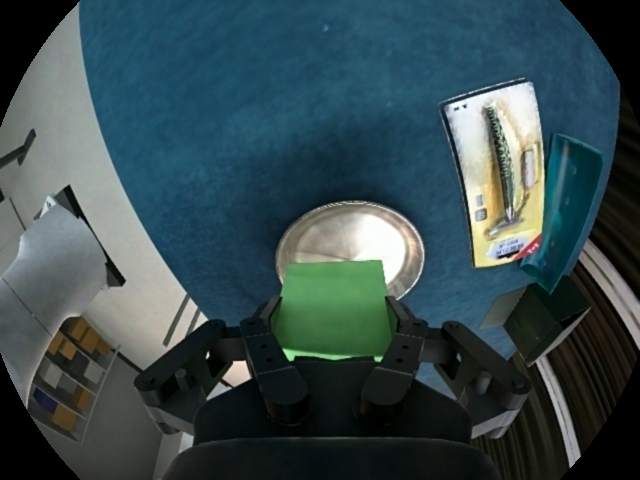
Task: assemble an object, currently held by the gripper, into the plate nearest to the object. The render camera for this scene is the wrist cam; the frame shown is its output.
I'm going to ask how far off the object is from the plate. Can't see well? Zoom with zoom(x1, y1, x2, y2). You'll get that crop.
zoom(220, 150, 500, 430)
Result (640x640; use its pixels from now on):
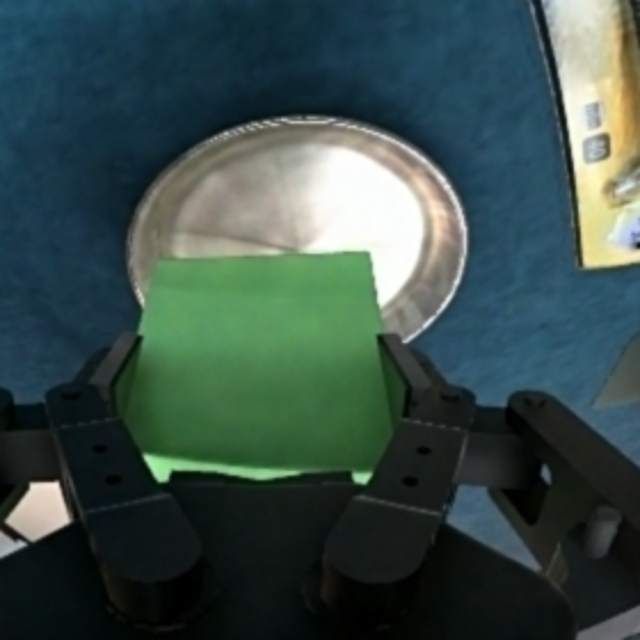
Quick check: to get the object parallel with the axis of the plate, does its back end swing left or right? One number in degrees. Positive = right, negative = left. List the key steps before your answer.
Leading end at (262, 319)
50 mm back along its center line: (267, 437)
If it were straight, that would be at (264, 442)
The difference has a component of 3.0 px right
At about 3.39 px/mm, that's 3.0 / 3.39 = 0.9 mm
Its back end leans asin(0.9 / 50) = 1° that way, so its leading end points left
Answer: -1
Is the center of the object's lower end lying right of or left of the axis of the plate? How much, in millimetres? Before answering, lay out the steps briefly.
Leading end at (262, 319), plate at (299, 274)
Gap along the axis ≈ 26.8 mm
Pushed straight in, it lands at (261, 269)
Its miss has a component of 37.2 px left
Scale that way ≈ 2.52 px/mm
Offset = 37.2 / 2.52 = 14.8 mm
Answer: 14.8 mm left
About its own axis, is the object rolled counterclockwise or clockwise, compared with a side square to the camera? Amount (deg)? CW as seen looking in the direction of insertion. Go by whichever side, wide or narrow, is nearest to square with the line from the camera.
1° clockwise
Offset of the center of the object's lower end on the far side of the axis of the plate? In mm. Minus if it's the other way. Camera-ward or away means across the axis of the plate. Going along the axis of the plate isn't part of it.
-4.2
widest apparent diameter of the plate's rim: 326 px
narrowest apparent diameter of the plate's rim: 243 px
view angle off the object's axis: 45°
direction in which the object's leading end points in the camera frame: [0.02, -0.54, 0.84]
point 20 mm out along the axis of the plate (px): (302, 310)
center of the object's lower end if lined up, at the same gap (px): (304, 324)
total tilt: 3°
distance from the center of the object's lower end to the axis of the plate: 15.3 mm
